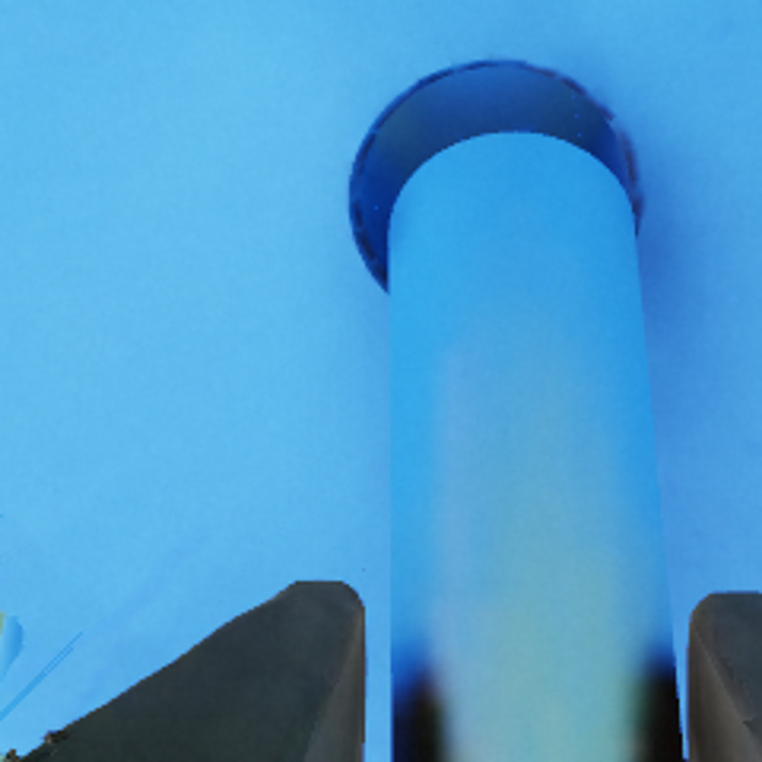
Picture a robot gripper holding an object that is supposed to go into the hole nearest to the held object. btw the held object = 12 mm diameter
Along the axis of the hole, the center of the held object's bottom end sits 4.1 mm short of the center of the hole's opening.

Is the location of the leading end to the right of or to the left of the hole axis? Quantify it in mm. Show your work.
Leading end at [511, 228], hole at [495, 200]
Gap along the axis ≈ 4.1 mm
Pushed straight in, it lands at [508, 200]
Its miss has a component of 12.4 px to the right
Scale that way ≈ 20.03 px/mm
Offset = 12.4 / 20.03 = 0.6 mm
Final answer: Right, 0.6 mm
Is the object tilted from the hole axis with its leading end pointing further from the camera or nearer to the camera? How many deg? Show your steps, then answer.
Leading end at [511, 228]
30 mm back along its center line: [531, 635]
If it were straight, that would be at [538, 473]
The difference has a component of 171.3 px further from the camera
At about 21.57 px/mm, that's 171.3 / 21.57 = 7.9 mm
Its rear end leans asin(7.9 / 30) = 15° that way, so its leading end points nearer to the camera
Final answer: Nearer, 15 deg
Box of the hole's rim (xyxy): [359, 70, 631, 327]
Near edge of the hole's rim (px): [481, 70]
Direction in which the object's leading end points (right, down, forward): [-0.02, -0.60, 0.80]
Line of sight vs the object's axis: 35 deg
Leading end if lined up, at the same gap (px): [498, 228]
